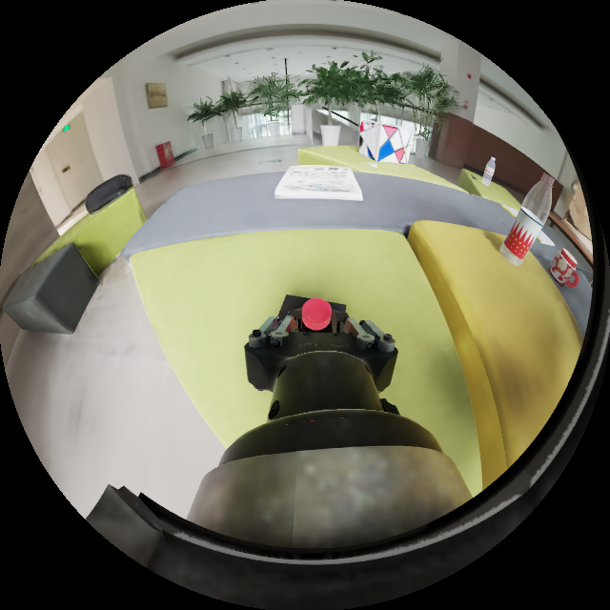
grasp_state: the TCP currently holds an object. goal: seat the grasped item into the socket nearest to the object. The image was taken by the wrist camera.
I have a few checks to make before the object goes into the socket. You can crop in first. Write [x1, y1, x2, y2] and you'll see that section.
[260, 260, 360, 360]
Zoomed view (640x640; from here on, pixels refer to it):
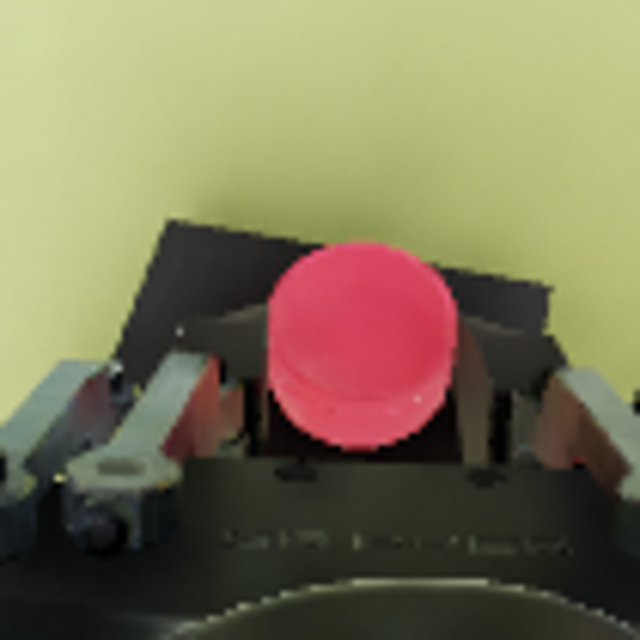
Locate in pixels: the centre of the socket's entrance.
(355, 362)
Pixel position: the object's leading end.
(359, 372)
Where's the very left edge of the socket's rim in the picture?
(257, 358)
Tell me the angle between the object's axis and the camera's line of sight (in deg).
30°
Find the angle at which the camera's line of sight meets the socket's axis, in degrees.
35°
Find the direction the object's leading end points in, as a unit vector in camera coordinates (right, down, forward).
[0.02, 0.55, 0.84]
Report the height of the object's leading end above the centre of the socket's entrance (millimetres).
1.4 mm
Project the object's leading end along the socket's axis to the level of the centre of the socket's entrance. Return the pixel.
(358, 376)
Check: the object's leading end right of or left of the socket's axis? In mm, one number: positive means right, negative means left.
0.6
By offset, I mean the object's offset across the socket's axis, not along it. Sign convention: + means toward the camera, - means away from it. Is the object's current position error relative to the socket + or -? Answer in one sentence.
The error is +.
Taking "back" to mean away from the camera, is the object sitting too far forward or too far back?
too far forward
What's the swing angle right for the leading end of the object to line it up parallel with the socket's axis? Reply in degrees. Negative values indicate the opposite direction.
1
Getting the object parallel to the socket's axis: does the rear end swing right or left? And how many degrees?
left, 1°
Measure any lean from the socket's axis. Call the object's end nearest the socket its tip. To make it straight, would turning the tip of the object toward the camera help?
Yes
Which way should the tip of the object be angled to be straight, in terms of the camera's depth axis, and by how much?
Toward the camera, 5°
